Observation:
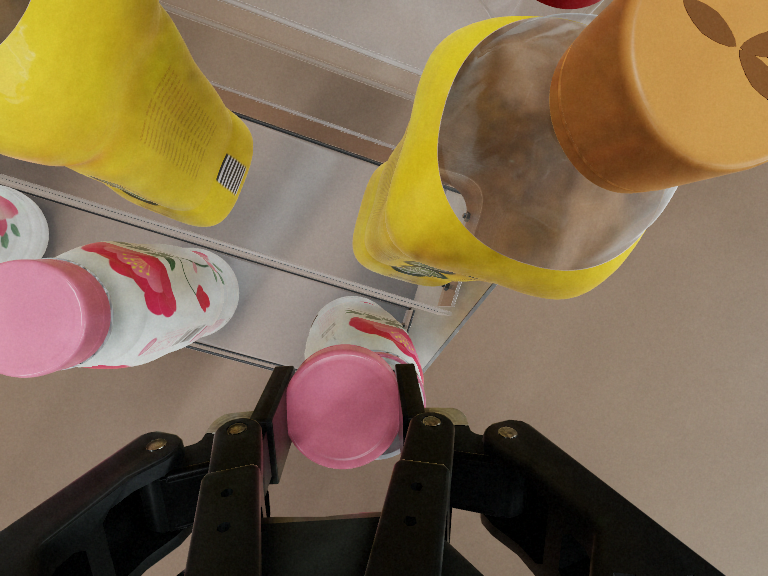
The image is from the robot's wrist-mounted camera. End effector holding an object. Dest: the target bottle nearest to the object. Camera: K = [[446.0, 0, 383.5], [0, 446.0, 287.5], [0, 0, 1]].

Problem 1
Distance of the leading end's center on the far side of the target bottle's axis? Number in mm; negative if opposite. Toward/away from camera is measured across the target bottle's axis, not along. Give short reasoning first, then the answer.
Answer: Leading end at x=344, y=400, target bottle at x=378, y=414
Gap along the axis ≈ 3.8 mm
Pushed straight on, it lands at x=344, y=397
Its miss has a component of 24.6 px toward the camera
Scale that way ≈ 2.7 px/mm
Offset = 24.6 / 2.7 = 9.1 mm
Final answer: -9.1

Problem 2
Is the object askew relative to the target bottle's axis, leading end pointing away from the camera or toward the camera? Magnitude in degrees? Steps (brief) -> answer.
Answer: Leading end at x=344, y=400
10 mm back along its center line: x=343, y=408
If it were straight, that would be at x=346, y=409
The difference has a component of 1.3 px toward the camera
At about 2.97 px/mm, that's 1.3 / 2.97 = 0.4 mm
Its rear end leans asin(0.4 / 10) = 2° that way, so its leading end points away from the camera
Final answer: away, 2 degrees

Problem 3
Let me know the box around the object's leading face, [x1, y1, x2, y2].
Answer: [287, 344, 401, 457]

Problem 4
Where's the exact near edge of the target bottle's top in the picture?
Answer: x=367, y=368

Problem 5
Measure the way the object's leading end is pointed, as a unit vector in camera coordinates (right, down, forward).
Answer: [-0.03, -0.01, 1.00]

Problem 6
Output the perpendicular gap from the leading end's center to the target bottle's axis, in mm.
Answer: 14.0 mm

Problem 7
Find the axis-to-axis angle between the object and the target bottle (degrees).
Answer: 6 degrees
